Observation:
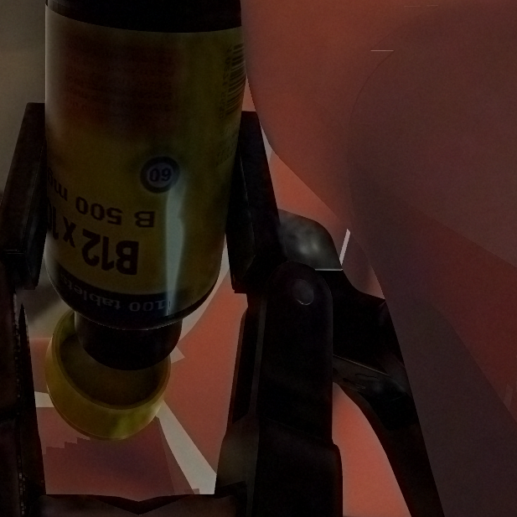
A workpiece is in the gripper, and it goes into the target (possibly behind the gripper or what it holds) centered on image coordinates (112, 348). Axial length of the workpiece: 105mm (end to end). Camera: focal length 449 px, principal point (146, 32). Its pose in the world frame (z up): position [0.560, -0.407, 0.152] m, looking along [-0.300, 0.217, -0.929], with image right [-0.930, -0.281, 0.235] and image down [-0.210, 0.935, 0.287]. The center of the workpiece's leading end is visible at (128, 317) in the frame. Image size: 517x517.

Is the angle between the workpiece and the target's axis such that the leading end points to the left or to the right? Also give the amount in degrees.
right, 12°
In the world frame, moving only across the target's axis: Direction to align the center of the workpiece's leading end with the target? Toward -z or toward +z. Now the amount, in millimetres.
-z, 10 mm
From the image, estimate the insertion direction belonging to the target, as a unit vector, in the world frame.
[0.00, 1.00, 0.01]
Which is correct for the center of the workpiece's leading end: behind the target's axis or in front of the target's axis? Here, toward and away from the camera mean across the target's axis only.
in front
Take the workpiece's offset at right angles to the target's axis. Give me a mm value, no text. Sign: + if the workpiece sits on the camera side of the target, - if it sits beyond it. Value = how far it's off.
10
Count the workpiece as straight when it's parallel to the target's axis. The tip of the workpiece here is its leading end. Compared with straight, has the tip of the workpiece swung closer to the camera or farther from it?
farther
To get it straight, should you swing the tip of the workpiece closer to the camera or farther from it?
closer
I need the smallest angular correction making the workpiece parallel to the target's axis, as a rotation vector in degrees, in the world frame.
[0, 0, -13]
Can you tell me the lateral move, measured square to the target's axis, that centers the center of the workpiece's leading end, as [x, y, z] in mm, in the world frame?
[-3.1, 0.0, -9.6]
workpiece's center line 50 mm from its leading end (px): (139, 166)
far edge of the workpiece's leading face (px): (141, 276)
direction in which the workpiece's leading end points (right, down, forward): [-0.07, 0.96, 0.27]
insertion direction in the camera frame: [-0.28, 0.94, 0.21]
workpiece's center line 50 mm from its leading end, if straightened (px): (179, 167)
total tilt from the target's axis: 13°
